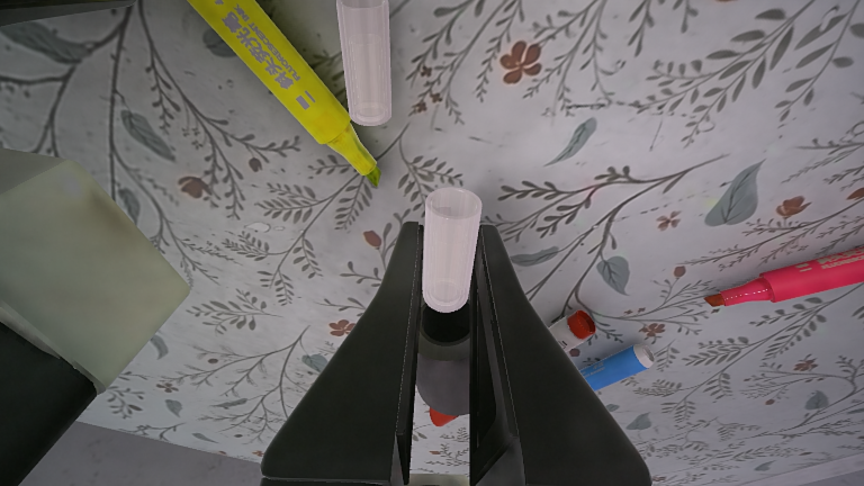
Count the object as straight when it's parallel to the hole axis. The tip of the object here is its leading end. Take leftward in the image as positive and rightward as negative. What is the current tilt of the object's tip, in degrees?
9°
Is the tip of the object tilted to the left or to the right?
The tip is tilted to the left.
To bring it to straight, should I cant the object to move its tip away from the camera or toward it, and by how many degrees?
Tip away from the camera, 4°
